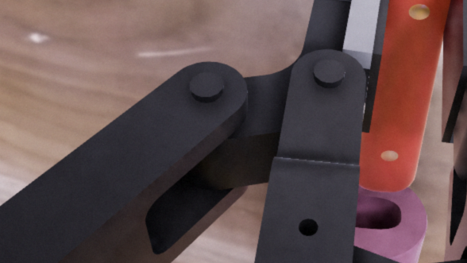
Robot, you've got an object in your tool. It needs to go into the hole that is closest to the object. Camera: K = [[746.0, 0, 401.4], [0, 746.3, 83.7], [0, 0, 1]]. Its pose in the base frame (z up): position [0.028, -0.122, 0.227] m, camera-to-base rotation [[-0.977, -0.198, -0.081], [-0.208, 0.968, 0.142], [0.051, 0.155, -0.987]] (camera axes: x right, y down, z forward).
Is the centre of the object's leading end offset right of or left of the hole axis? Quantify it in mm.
Right, 2 mm

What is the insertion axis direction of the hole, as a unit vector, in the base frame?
[-0.04, 0.89, -0.45]

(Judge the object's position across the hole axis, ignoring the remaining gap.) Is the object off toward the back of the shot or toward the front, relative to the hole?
Toward the back

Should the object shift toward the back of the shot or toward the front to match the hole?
Toward the front

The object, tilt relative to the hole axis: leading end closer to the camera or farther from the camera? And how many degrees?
Farther, 11°

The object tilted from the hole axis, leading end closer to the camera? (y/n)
No

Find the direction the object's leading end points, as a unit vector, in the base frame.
[-0.05, 0.79, -0.61]

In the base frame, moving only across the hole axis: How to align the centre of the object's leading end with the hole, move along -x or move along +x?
+x

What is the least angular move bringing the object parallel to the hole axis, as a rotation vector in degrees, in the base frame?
[11, 0, -1]

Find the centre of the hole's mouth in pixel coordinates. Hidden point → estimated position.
(367, 212)

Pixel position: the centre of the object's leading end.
(380, 183)

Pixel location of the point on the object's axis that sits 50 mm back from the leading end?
(407, 54)

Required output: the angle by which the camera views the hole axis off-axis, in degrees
45°

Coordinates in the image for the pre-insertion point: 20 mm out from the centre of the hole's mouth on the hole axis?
(378, 157)

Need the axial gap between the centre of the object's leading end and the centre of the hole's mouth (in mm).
6 mm

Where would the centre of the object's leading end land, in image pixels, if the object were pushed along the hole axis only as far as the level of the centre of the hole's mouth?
(377, 200)
